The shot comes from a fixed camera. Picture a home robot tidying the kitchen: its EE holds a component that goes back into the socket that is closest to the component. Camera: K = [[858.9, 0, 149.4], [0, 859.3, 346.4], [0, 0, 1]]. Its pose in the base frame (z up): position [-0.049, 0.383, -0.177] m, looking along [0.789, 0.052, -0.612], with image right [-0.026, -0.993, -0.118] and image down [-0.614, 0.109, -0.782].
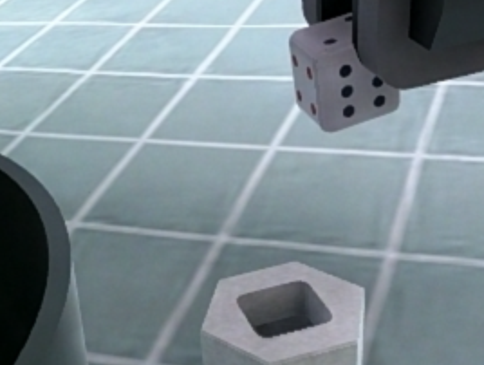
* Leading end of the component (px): (347, 111)
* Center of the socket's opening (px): (283, 308)
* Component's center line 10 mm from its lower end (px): (341, 39)
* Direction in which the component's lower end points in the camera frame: [0.22, 0.75, 0.62]
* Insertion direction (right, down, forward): [0.12, 0.78, 0.61]
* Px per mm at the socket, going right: 6.6
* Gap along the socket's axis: 28.2 mm
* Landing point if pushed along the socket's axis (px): (343, 282)

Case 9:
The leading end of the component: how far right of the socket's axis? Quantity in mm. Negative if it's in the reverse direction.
9.1

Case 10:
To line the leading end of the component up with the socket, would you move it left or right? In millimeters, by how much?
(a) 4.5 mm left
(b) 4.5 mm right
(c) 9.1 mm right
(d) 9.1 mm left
d

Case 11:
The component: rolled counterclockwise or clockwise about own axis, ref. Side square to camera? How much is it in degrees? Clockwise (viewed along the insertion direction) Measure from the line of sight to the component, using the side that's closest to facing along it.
Counterclockwise, 22°

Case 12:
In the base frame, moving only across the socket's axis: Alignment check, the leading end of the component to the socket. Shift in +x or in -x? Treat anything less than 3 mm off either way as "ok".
-x

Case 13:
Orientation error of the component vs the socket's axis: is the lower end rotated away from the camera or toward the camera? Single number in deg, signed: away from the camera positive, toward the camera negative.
3

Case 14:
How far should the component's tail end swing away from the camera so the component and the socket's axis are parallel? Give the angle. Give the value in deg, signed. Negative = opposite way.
3

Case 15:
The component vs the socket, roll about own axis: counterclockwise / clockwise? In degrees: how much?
Clockwise, 1°

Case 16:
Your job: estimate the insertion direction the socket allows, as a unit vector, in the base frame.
[0.00, 0.00, -1.00]

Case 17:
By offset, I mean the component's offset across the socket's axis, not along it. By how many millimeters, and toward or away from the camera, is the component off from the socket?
6.6 mm away from the camera.

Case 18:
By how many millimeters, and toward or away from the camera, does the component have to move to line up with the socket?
6.6 mm toward the camera.

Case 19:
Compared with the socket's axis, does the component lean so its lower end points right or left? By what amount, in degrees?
Right, 6°

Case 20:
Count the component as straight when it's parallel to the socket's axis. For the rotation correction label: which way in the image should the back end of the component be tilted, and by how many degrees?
Right, 6°

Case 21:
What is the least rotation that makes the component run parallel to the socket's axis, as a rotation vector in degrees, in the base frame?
[6, 1, 0]

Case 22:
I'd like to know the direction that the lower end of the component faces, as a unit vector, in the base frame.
[0.03, -0.11, -0.99]

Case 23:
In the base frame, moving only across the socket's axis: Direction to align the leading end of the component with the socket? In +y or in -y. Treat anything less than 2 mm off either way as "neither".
+y
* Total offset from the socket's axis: 11.3 mm
